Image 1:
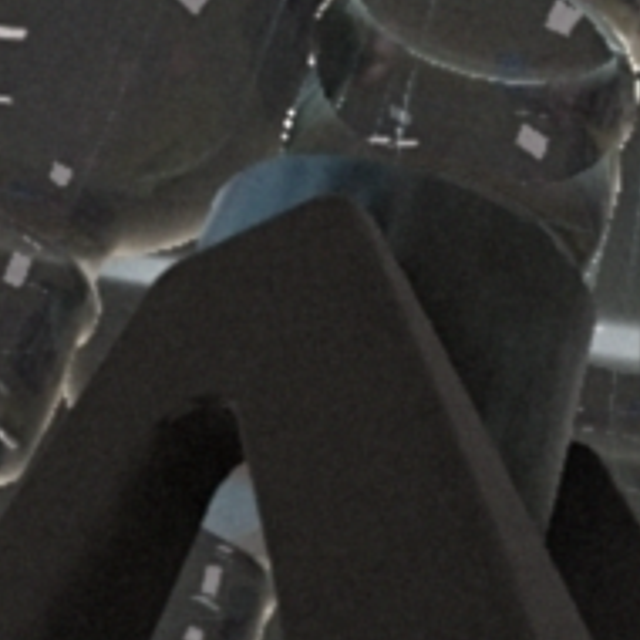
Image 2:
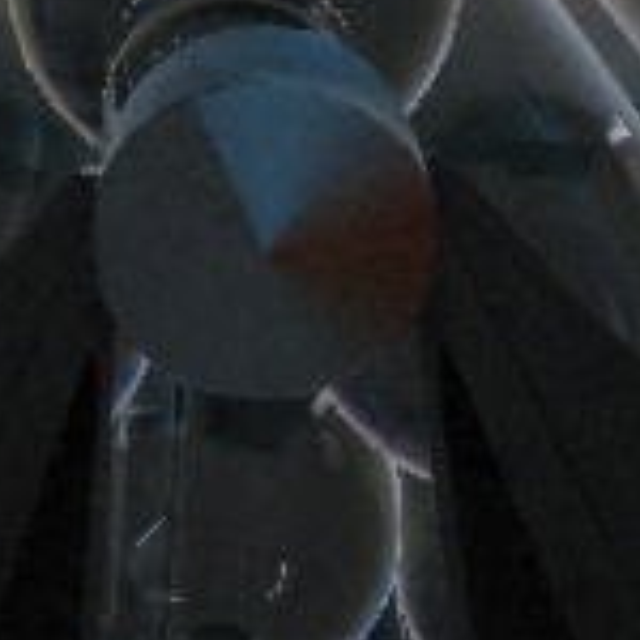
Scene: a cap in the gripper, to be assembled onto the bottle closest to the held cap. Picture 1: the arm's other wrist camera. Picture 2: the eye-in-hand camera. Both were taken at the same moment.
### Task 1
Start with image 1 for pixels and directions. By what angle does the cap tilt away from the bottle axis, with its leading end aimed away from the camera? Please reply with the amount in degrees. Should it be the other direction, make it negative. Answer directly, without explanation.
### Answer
-3.7

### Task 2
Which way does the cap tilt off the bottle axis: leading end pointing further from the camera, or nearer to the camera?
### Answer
nearer

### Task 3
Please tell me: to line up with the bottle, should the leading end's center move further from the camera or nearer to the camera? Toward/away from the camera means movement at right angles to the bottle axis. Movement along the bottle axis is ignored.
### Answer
further

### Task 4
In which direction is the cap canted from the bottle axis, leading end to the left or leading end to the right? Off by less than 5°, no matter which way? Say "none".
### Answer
none

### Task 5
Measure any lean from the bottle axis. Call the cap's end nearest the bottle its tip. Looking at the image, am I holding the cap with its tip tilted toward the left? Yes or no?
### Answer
No
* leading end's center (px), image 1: (400, 275)
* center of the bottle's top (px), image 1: (429, 252)
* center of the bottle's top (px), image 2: (231, 150)
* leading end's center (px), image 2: (262, 173)
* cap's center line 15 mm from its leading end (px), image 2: (264, 241)
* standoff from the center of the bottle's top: 4.0 mm
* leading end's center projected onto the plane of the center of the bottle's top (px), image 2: (262, 154)
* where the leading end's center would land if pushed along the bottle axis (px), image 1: (413, 228)

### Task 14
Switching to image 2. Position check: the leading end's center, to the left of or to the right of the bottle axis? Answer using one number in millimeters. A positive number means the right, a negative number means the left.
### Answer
2.9

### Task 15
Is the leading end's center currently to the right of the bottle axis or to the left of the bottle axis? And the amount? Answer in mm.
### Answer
right, 2.9 mm
